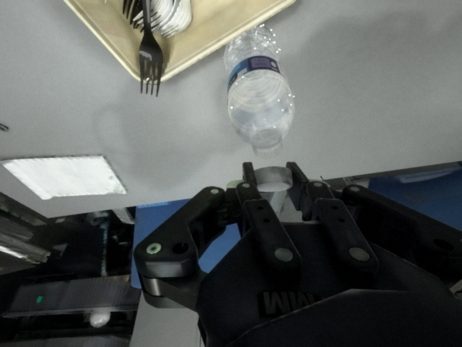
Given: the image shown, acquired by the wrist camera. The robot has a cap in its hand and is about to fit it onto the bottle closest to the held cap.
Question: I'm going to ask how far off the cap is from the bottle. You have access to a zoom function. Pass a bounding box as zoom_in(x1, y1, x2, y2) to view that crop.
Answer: zoom_in(220, 100, 320, 200)
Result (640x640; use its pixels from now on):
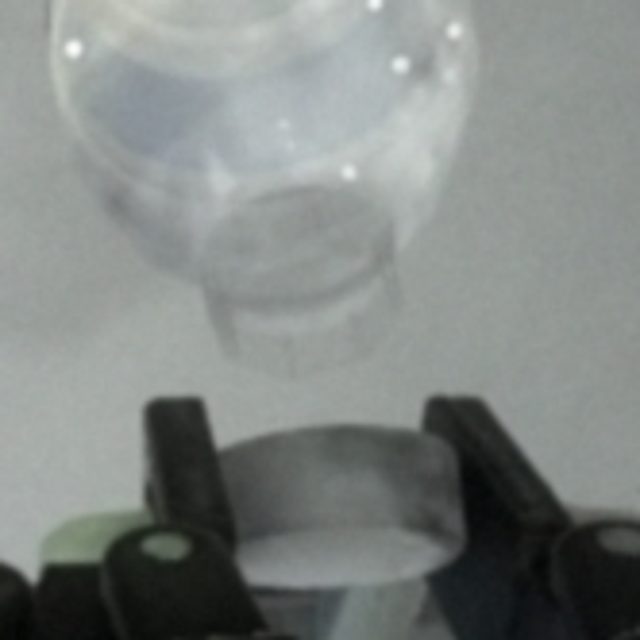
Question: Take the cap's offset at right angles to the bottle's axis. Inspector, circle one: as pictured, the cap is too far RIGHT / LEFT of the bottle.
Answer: Left
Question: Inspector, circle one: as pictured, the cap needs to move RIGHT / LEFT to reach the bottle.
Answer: Right
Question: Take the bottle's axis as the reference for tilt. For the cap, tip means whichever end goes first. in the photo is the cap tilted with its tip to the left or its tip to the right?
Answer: right
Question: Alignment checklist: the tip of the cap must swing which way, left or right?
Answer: left
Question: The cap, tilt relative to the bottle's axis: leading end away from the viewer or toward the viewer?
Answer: toward
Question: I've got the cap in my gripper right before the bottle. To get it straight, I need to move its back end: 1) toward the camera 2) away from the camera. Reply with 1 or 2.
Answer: 1
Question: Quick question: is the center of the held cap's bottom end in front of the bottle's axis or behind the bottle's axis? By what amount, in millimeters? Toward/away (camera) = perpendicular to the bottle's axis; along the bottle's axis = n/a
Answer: behind, 4.5 mm
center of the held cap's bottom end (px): [324, 462]
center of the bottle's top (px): [306, 312]
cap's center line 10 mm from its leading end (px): [330, 546]
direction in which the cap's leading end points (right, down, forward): [-0.02, -0.96, 0.29]
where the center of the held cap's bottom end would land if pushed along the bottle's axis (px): [302, 338]
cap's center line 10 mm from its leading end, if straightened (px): [336, 530]
